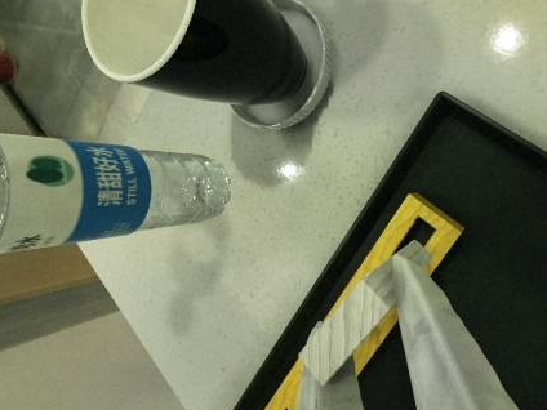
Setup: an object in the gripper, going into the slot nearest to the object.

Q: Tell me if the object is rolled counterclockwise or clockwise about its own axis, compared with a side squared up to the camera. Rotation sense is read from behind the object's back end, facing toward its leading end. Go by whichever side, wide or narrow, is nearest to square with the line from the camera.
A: counterclockwise
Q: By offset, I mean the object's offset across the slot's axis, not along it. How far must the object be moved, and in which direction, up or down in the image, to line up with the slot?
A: 4.2 mm up
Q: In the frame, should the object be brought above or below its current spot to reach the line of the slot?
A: Above
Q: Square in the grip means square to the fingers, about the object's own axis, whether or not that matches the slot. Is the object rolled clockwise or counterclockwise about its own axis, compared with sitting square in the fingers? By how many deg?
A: counterclockwise, 12°
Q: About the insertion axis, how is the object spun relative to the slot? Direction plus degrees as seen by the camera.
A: CW 5°
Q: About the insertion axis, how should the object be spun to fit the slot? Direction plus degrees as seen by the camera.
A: CCW 5°
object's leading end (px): [402, 272]
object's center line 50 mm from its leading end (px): [351, 324]
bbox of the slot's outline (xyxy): [387, 215, 436, 275]
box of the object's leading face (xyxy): [373, 238, 434, 305]
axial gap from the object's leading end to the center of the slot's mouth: 37.0 mm
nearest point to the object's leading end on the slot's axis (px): [389, 262]
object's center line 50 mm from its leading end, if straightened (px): [350, 324]
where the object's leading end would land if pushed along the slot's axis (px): [422, 253]
